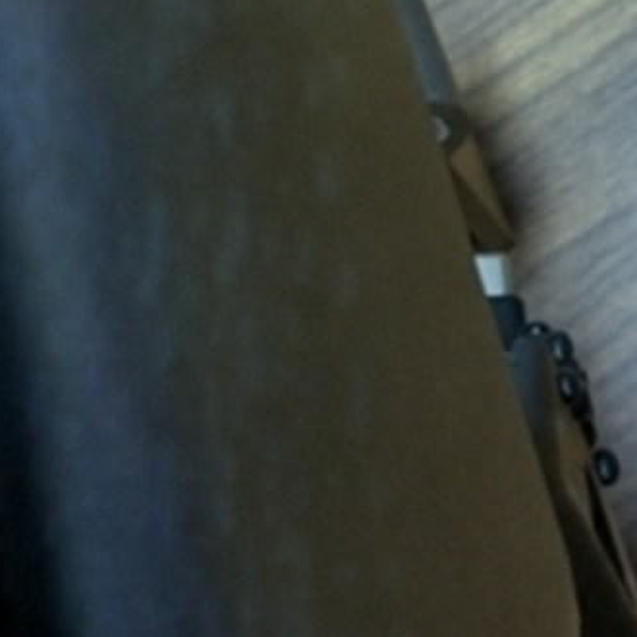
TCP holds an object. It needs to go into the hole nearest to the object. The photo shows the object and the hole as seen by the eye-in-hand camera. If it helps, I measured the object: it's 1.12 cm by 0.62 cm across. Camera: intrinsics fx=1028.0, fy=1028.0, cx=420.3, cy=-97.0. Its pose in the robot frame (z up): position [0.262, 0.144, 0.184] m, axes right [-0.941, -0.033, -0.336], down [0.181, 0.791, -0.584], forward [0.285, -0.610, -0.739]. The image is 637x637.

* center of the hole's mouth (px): (403,144)
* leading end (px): (479,255)
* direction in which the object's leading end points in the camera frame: [-0.02, -0.58, 0.82]
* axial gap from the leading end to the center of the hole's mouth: 0.0178 m
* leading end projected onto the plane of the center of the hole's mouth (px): (441,149)
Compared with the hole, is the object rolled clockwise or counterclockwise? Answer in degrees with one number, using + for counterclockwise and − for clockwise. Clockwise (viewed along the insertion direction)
-21
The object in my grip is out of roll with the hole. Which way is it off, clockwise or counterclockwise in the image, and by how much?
Clockwise, by 21°.
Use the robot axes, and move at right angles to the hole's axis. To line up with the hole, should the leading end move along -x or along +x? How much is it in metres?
+x, 0.0038 m
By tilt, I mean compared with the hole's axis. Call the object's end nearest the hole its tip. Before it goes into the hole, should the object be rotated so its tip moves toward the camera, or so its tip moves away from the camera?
It should be rotated so its tip moves toward the camera.
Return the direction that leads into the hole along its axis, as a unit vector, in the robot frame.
[0.34, -0.94, 0.00]
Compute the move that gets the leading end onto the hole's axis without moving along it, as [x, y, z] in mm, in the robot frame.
[3.8, 1.4, 6.2]
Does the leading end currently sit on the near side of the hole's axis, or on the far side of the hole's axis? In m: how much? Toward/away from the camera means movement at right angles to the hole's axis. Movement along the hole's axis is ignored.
far side, 0.0054 m
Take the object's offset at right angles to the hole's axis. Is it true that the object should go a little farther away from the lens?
No
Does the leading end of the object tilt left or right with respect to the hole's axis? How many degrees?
right, 14°
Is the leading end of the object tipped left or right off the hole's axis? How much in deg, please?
right, 14°
